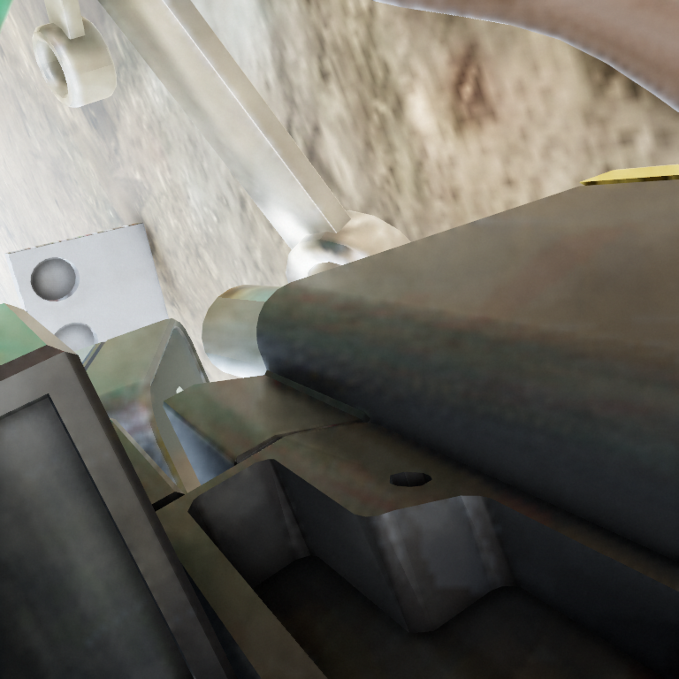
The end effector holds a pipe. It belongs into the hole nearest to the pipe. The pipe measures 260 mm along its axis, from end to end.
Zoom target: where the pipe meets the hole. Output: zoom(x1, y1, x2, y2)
zoom(10, 160, 370, 520)
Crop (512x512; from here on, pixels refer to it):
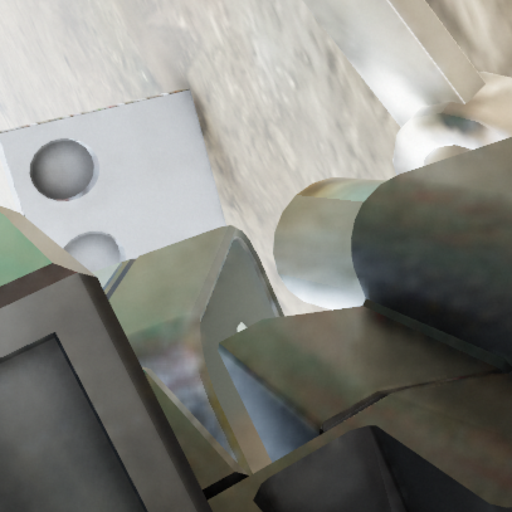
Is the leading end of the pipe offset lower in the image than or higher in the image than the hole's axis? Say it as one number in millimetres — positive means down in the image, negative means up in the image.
3
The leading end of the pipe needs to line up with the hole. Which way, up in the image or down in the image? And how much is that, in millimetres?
up, 3 mm
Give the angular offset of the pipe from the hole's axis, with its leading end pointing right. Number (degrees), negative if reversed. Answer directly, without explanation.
-5
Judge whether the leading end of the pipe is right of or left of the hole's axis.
left
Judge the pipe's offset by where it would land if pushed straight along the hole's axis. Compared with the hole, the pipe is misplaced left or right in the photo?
Left
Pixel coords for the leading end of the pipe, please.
(333, 241)
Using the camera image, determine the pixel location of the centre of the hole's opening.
(65, 169)
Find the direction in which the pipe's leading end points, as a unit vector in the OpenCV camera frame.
[-0.60, -0.09, 0.80]
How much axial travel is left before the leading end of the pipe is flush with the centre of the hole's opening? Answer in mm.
Unclear when looking along the axis: about 235 to 283 mm. A look from the side would help.
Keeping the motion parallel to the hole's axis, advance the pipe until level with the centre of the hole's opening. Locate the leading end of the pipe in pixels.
(57, 178)
